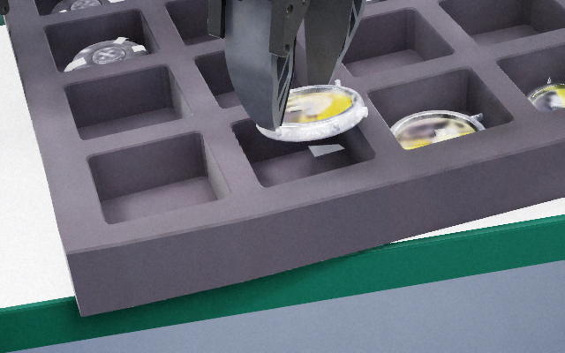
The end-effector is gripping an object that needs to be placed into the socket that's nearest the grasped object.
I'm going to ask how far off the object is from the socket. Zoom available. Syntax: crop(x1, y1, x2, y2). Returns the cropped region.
crop(130, 0, 430, 300)
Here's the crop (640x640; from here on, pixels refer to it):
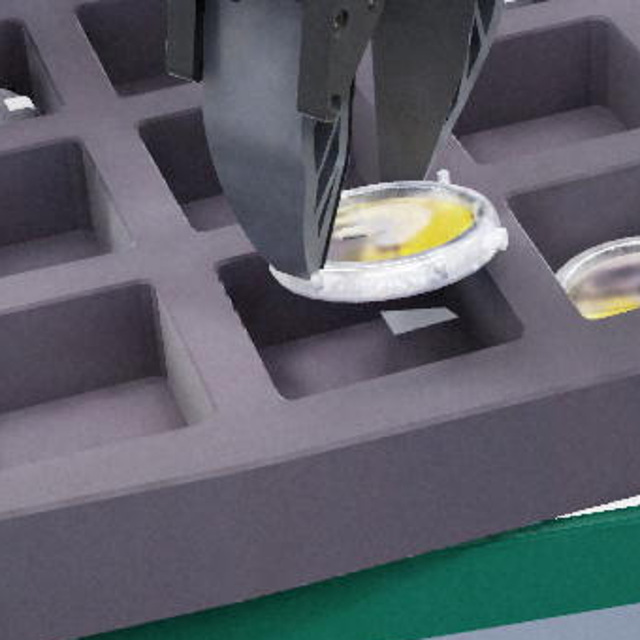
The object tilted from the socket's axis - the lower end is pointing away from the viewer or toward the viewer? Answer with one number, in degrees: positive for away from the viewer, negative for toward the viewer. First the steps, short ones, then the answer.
Lower end at [387, 256]
10 mm back along its center line: [381, 218]
If it were straight, that would be at [384, 221]
The difference has a component of 3.8 px away from the viewer
At about 2.21 px/mm, that's 3.8 / 2.21 = 1.7 mm
Its back end leans asin(1.7 / 10) = 10° that way, so its lower end points toward the viewer
Answer: -10
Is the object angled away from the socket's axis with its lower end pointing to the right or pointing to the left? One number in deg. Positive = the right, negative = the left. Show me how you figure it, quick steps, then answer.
Lower end at [387, 256]
10 mm back along its center line: [381, 218]
If it were straight, that would be at [384, 221]
The difference has a component of 2.6 px to the left
At about 4.19 px/mm, that's 2.6 / 4.19 = 0.6 mm
Its back end leans asin(0.6 / 10) = 3° that way, so its lower end points to the right
Answer: 3
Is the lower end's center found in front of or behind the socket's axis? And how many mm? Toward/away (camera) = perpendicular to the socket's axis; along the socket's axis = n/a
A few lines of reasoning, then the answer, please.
Lower end at [387, 256], socket at [367, 301]
Gap along the axis ≈ 8.1 mm
Pushed straight in, it lands at [389, 285]
Its miss has a component of 14.7 px away from the viewer
Scale that way ≈ 2.29 px/mm
Offset = 14.7 / 2.29 = 6.4 mm
Answer: 6.4 mm behind
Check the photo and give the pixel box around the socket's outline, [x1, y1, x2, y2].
[211, 209, 534, 403]
